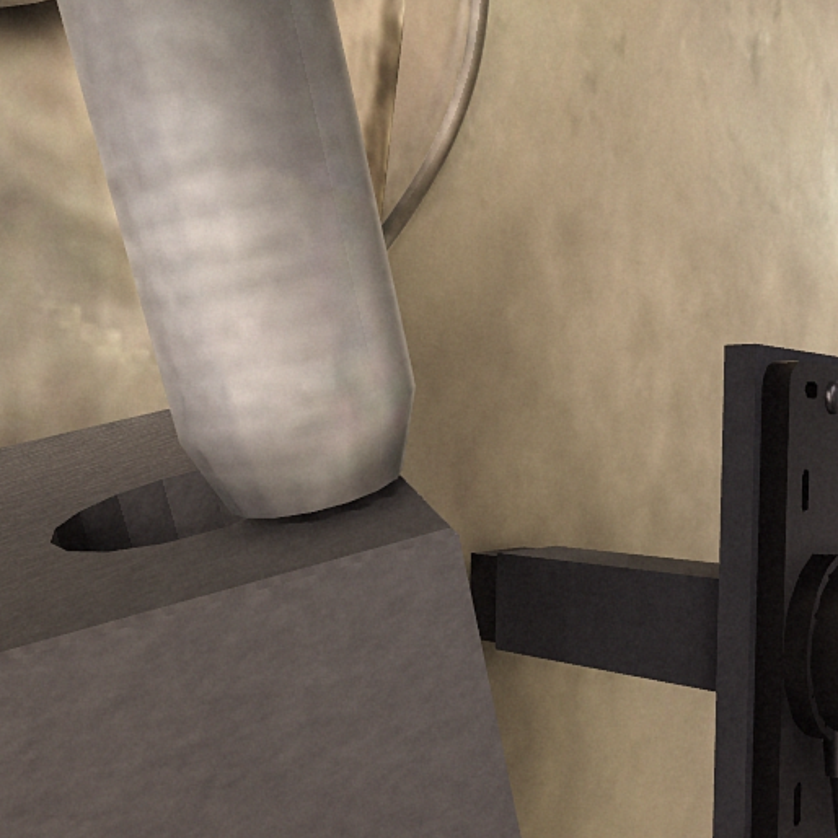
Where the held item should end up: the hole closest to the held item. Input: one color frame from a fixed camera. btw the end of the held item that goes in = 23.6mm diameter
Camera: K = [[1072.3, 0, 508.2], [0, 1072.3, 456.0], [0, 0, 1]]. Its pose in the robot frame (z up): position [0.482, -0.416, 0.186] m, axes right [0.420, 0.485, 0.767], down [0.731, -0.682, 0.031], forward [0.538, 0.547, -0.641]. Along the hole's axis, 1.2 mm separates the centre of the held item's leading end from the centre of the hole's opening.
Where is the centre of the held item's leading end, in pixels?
(316, 486)
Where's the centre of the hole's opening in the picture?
(188, 501)
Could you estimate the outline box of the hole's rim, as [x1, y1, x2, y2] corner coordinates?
[51, 458, 320, 551]
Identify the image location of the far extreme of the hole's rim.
(187, 472)
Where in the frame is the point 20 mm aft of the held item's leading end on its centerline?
(269, 293)
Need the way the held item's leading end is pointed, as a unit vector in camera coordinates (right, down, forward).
[0.18, 0.95, 0.26]
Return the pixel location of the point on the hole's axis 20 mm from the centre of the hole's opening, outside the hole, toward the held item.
(140, 323)
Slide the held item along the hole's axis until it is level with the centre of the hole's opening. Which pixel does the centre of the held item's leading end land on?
(319, 498)
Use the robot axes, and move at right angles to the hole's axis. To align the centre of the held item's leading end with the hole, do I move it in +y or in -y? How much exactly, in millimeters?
3.5 mm -y
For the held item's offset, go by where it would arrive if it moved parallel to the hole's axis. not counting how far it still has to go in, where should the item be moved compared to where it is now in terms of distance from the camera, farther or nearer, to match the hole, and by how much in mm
farther, 12.5 mm
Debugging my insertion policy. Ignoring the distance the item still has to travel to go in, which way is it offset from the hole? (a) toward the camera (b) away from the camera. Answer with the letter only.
a
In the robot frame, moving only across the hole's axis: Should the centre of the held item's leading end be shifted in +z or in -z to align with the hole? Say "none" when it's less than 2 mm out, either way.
-z
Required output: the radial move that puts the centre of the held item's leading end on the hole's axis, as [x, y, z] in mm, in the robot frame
[-1.6, -3.5, -17.7]
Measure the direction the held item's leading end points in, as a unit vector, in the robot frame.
[0.91, -0.41, 0.00]
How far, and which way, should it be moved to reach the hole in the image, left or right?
13.2 mm left
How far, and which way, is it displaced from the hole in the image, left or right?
13.2 mm right
